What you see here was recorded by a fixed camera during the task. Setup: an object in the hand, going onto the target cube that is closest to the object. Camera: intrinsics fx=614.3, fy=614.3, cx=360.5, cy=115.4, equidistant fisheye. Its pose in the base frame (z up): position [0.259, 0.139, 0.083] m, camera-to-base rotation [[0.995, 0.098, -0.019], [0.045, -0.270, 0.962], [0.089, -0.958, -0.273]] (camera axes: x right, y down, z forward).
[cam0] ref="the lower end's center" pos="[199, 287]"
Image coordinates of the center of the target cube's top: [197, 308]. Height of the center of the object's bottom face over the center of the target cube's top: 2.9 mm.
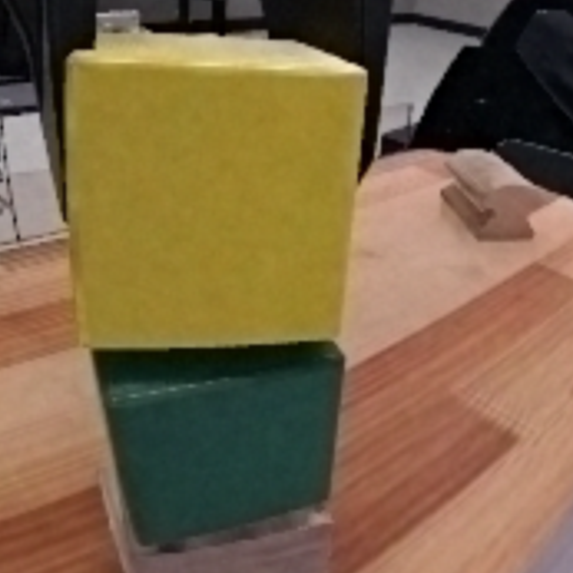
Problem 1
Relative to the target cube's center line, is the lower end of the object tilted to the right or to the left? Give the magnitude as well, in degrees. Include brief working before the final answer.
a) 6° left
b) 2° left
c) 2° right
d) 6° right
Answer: Lower end at [199, 287]
20 mm back along its center line: [202, 130]
If it were straight, that would be at [197, 134]
The difference has a component of 5.6 px to the right
At about 8.76 px/mm, that's 5.6 / 8.76 = 0.6 mm
Its upper end leans asin(0.6 / 20) = 2° that way, so its lower end points to the left
Answer: b
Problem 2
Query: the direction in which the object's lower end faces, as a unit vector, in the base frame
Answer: [-0.01, -0.09, -1.00]
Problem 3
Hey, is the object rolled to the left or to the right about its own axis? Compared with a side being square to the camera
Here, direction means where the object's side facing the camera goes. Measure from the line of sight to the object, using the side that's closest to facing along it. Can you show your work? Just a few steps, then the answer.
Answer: Across its lower end, its midline runs from [85, 287] to [308, 283]
Square to the camera, that would run from [87, 282] to [311, 288]
So it's rolled about 6° to the right
Answer: Right
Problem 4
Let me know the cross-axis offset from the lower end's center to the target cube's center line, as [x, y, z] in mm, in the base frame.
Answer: [-0.2, -0.6, 0.0]
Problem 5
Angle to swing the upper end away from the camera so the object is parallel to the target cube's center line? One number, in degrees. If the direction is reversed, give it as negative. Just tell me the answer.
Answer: -5
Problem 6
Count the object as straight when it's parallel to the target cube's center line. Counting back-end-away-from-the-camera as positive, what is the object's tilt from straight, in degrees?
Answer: 5 degrees
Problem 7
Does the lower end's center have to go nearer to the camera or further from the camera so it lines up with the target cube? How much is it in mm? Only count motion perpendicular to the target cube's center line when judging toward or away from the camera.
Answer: 0.5 mm nearer
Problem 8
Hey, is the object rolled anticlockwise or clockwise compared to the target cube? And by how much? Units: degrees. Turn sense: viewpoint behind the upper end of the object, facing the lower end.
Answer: 9° clockwise
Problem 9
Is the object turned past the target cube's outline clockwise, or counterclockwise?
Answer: clockwise
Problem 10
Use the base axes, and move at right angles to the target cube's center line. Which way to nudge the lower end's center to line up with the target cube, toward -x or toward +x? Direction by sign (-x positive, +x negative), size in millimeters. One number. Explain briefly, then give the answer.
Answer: Move to the right ≈ -0.3 mm, along [0.96, 0.29, 0.00]
Move further from the camera ≈ -0.5 mm, along [-0.29, 0.96, 0.00]
x: -0.3 × 0.96 + -0.5 × -0.29 = -0.1 mm
Answer: 0.1
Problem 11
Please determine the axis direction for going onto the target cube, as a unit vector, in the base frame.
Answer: [0.00, 0.00, -1.00]
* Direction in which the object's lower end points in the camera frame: [-0.10, 0.98, 0.19]
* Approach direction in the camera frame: [-0.09, 0.96, 0.27]
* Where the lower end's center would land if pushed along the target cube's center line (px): [200, 306]
